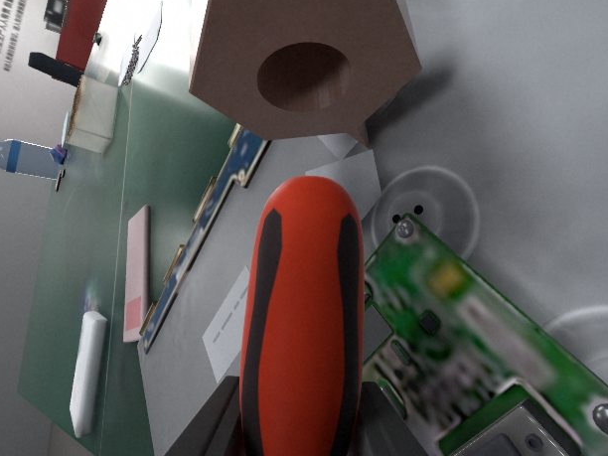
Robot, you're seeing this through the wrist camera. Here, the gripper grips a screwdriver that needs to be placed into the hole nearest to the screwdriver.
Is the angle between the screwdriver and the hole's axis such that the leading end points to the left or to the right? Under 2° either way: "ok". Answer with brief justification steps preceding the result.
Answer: Leading end at (313, 181)
50 mm back along its center line: (299, 406)
If it were straight, that would be at (335, 413)
The difference has a component of 36.8 px to the left
At about 4.89 px/mm, that's 36.8 / 4.89 = 7.5 mm
Its tail end leans asin(7.5 / 50) = 9° that way, so its leading end points to the right
=> right
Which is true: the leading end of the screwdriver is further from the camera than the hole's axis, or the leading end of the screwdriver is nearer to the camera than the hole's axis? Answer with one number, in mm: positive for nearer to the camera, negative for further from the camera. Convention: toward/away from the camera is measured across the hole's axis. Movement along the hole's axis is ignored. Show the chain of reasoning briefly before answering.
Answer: Leading end at (313, 181), hole at (304, 82)
Gap along the axis ≈ 31.6 mm
Pushed straight in, it lands at (302, 75)
Its miss has a component of 6.5 px nearer to the camera
Scale that way ≈ 2.6 px/mm
Offset = 6.5 / 2.6 = 2.5 mm
=> 2.5
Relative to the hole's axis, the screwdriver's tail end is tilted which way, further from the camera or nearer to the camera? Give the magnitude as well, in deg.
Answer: 5° further
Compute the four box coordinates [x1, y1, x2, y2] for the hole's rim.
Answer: [257, 42, 352, 111]
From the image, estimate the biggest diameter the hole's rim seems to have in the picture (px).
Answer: 96
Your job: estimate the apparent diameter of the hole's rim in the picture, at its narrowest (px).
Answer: 69
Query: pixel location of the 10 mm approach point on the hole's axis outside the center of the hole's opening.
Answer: (307, 112)
